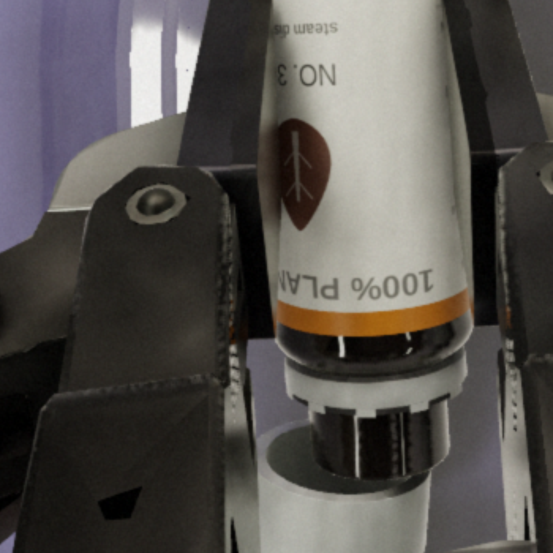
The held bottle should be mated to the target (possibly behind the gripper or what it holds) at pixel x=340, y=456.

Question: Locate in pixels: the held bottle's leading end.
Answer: (380, 451)

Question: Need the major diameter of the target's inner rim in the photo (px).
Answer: 150 px

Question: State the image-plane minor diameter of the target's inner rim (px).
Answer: 70 px

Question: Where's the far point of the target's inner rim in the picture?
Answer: (344, 424)

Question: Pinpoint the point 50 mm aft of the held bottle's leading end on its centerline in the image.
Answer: (356, 27)

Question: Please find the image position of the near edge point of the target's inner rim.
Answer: (337, 494)

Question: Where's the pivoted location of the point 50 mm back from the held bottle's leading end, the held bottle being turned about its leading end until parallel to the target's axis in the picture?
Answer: (406, 28)

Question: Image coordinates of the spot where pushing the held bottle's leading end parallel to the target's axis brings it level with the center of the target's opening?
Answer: (379, 462)

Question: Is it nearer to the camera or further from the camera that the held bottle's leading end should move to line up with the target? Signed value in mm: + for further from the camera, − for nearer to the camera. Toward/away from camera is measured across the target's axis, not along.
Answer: +0.5

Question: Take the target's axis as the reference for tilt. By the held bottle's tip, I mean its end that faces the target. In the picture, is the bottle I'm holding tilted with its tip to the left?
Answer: No

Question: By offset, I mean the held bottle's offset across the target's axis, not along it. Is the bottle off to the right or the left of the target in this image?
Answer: The right

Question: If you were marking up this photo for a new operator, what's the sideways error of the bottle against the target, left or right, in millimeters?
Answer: Right, 4.7 mm

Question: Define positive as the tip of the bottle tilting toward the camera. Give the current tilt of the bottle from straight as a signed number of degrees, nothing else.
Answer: 2
